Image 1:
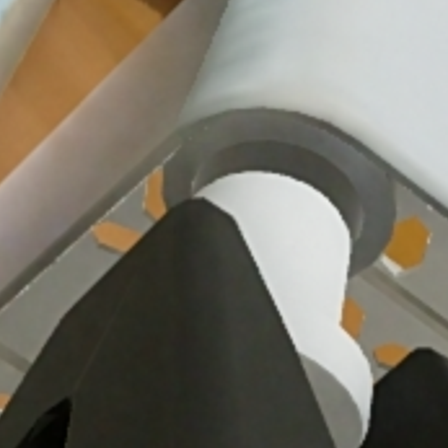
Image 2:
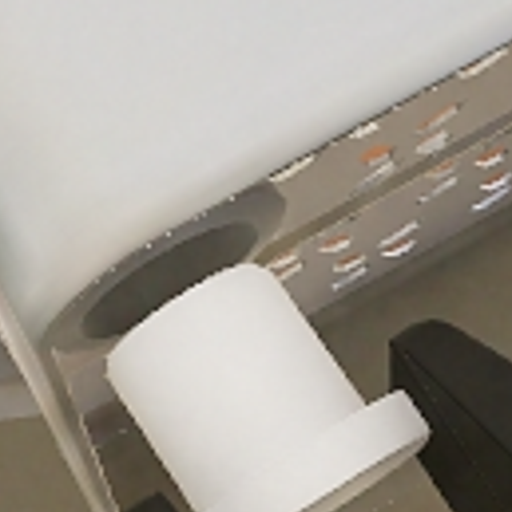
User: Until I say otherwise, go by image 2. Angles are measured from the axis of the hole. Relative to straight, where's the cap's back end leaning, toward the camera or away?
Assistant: It's leaning away from the camera.

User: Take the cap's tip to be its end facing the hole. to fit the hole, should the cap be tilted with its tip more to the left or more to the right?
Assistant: right
